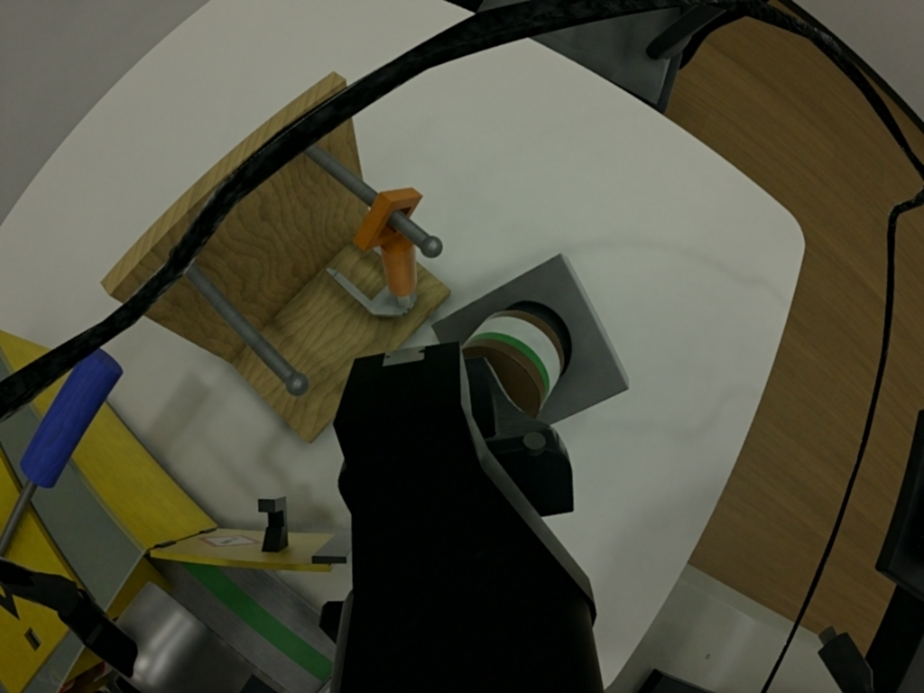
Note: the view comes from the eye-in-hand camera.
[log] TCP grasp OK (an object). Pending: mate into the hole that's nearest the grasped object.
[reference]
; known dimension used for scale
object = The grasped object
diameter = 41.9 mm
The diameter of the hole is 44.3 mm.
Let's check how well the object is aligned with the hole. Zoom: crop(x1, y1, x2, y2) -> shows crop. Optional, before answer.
crop(440, 270, 600, 430)
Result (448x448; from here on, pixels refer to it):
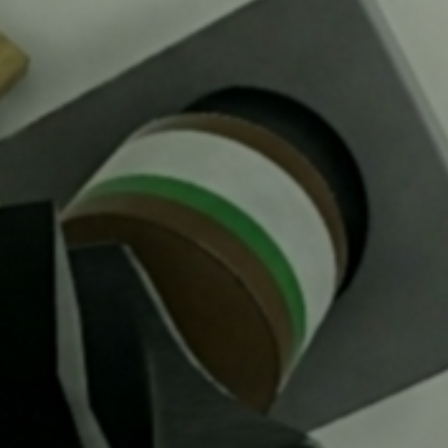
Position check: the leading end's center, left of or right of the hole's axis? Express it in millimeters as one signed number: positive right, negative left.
0.3
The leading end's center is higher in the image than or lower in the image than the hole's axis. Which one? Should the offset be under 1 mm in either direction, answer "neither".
neither
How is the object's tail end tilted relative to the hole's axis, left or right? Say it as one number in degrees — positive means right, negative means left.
-10
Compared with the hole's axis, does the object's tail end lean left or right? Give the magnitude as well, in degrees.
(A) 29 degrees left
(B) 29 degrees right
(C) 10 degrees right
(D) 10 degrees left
D
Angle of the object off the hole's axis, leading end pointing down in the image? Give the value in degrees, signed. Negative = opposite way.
-25
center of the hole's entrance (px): x=239, y=215
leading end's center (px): x=227, y=222
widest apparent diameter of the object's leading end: 253 px
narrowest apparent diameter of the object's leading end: 194 px
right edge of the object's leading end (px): x=348, y=240
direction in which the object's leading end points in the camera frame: [0.46, -0.52, 0.72]
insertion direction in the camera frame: [0.34, -0.12, 0.93]
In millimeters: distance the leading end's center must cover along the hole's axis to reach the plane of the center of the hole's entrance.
Hard to tell when looking along the axis: about 0 to 15 mm. A side view would help.
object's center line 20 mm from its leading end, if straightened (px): x=197, y=238
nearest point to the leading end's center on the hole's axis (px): x=225, y=223
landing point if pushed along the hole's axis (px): x=241, y=214
